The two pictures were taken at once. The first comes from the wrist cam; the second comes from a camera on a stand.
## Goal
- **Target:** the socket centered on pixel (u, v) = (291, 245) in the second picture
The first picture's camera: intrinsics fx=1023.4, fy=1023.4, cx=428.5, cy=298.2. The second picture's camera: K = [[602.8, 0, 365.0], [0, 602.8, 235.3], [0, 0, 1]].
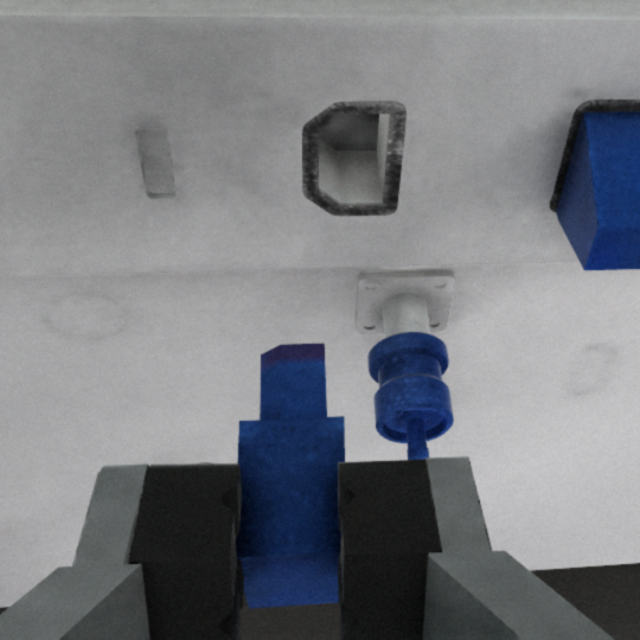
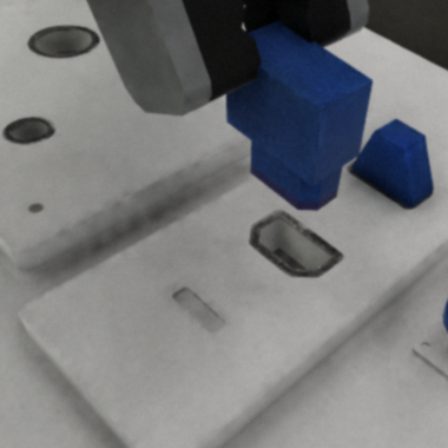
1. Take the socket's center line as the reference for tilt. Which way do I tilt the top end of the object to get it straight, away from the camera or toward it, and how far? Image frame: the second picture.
Away from the camera, 4 degrees

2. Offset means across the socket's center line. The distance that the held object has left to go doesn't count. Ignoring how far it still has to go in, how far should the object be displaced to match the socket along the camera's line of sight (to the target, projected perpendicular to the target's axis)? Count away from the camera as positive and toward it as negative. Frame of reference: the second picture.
+12 mm

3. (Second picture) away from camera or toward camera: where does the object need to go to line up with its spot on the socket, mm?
away from camera, 12 mm

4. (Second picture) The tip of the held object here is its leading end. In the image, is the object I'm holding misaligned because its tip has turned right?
No

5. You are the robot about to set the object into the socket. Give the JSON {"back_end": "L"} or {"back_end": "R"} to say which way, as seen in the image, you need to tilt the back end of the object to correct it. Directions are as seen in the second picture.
{"back_end": "L"}

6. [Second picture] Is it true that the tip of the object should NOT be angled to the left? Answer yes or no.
yes

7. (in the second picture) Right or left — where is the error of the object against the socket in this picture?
Left
